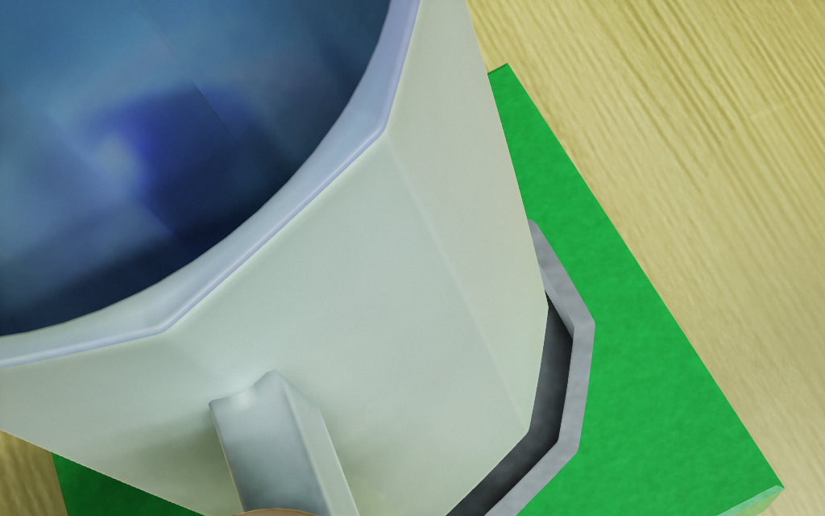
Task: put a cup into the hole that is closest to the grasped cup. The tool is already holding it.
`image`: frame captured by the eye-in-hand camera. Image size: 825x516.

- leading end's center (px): [349, 345]
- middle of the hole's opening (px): [390, 358]
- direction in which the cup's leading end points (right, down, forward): [0.24, 0.43, 0.87]
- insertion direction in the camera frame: [0.19, 0.41, 0.89]
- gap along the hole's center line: 33.4 mm
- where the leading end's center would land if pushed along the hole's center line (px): [385, 391]
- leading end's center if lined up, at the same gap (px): [356, 308]
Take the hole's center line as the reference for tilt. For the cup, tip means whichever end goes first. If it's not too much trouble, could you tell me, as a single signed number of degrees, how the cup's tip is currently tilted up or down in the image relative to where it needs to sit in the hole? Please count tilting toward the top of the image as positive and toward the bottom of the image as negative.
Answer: -2°
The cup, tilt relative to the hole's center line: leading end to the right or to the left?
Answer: right
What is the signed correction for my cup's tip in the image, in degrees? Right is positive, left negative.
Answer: -3°
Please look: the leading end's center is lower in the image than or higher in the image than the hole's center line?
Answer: lower
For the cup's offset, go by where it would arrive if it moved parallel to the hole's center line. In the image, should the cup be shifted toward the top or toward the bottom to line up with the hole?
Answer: Toward the top
